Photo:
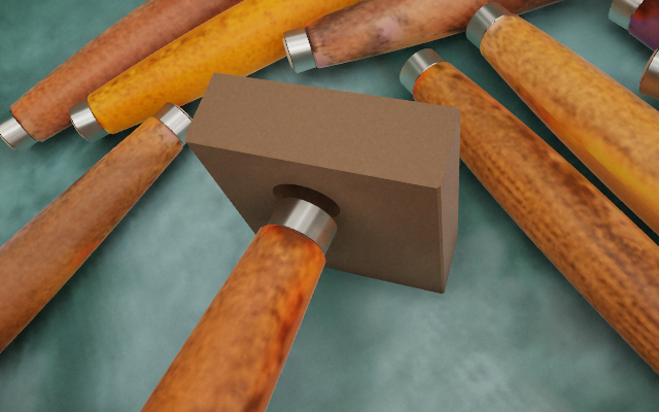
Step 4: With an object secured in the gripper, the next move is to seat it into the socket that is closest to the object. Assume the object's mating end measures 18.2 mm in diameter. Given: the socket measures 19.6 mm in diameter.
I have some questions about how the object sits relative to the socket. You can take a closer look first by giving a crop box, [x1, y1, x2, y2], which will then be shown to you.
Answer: [90, 52, 450, 412]
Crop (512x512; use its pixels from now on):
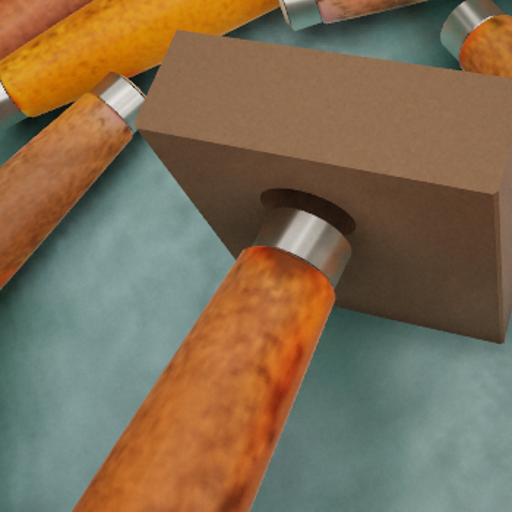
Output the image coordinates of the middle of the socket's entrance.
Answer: (307, 213)
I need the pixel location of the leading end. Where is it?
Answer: (313, 228)
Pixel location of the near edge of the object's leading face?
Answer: (320, 209)
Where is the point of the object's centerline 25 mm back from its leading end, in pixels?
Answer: (254, 340)
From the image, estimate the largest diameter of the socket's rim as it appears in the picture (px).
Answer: 101
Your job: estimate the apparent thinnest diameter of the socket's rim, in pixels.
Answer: 37
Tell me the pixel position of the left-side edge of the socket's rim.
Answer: (259, 196)
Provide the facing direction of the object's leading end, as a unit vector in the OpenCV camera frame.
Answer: [0.41, -0.80, 0.43]
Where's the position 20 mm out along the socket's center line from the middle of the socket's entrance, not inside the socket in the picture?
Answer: (274, 308)
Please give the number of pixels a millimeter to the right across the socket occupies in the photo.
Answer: 5.2
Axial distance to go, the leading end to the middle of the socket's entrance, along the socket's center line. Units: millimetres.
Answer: 3 mm
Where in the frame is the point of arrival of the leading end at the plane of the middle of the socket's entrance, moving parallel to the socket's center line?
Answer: (318, 215)
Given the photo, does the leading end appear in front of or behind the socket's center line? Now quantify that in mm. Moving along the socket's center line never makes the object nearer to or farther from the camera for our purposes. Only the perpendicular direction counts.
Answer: 1 mm in front
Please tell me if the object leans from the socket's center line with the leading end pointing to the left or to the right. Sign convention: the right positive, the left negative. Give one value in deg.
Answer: 8
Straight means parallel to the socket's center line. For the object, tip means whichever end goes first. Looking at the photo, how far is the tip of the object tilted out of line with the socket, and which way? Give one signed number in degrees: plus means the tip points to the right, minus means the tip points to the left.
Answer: 8°
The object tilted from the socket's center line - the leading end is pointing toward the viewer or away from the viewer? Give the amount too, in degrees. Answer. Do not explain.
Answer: 4° away
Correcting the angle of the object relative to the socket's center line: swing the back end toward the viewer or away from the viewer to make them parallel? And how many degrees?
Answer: 4° away
